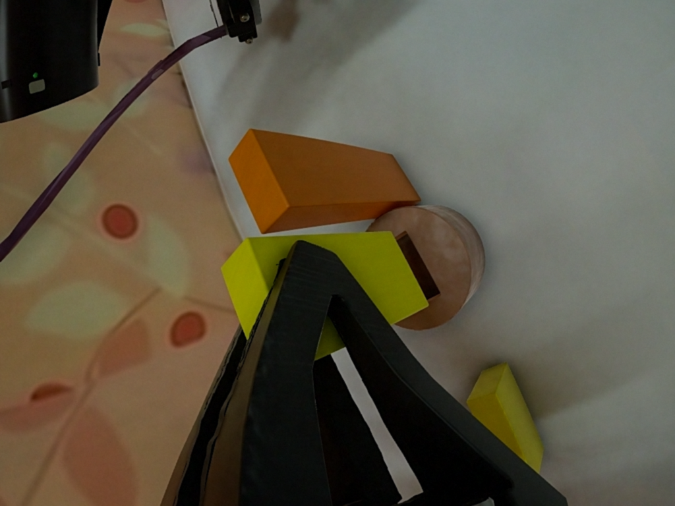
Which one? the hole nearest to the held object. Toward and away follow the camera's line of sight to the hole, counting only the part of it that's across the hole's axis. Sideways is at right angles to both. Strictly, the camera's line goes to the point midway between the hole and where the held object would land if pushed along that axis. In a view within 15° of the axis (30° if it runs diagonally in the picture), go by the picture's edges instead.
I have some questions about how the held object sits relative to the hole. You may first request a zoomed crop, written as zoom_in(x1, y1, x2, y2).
zoom_in(190, 140, 500, 450)
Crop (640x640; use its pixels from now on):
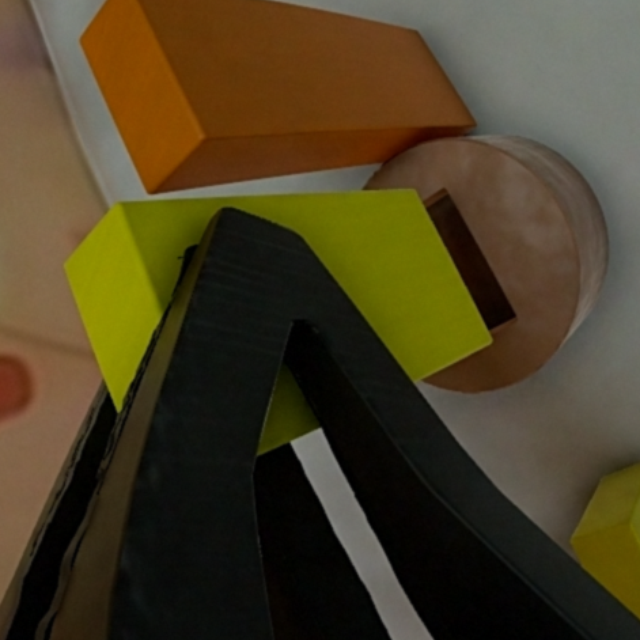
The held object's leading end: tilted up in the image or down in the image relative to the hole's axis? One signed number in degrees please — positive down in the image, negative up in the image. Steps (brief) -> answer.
Leading end at (423, 282)
50 mm back along its center line: (197, 340)
If it were straight, that would be at (215, 377)
The difference has a component of 41.8 px up in the image
At about 8.9 px/mm, that's 41.8 / 8.9 = 4.7 mm
Its back end leans asin(4.7 / 50) = 5° that way, so its leading end points down in the image
Final answer: 5
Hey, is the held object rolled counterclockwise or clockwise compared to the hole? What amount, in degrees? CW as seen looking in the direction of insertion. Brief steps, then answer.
Across its leading end, its midline runs from (385, 208) to (461, 358)
Matched to the hole, that would run from (386, 207) to (459, 359)
So it's rolled about 1° counterclockwise
Final answer: Counterclockwise, 1 degree
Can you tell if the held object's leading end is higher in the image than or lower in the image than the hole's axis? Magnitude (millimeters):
Higher, 0.4 mm
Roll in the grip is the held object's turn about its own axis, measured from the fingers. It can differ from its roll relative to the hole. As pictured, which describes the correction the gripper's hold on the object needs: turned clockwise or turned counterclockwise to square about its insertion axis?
It needs to be turned counterclockwise.
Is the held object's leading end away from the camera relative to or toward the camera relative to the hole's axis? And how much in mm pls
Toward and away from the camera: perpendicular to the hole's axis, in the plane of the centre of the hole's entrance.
Toward, 4.7 mm
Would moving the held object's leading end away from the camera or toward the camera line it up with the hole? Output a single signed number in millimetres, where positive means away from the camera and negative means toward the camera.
4.7
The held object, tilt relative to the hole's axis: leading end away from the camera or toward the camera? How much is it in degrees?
Toward, 1 degree
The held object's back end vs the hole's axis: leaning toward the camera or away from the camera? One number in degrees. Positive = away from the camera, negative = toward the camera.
1
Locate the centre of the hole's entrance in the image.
(452, 270)
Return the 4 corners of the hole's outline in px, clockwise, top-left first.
(388, 223), (444, 186), (519, 320), (457, 351)
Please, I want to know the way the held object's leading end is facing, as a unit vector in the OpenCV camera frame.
[0.64, -0.07, 0.76]
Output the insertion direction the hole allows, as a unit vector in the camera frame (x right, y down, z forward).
[0.60, -0.15, 0.78]
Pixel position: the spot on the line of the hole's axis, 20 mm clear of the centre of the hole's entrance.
(404, 293)
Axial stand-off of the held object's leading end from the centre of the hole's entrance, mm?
20.6 mm
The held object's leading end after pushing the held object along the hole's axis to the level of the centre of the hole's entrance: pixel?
(470, 259)
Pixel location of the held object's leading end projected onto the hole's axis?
(403, 294)
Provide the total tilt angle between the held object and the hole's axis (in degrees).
5 degrees
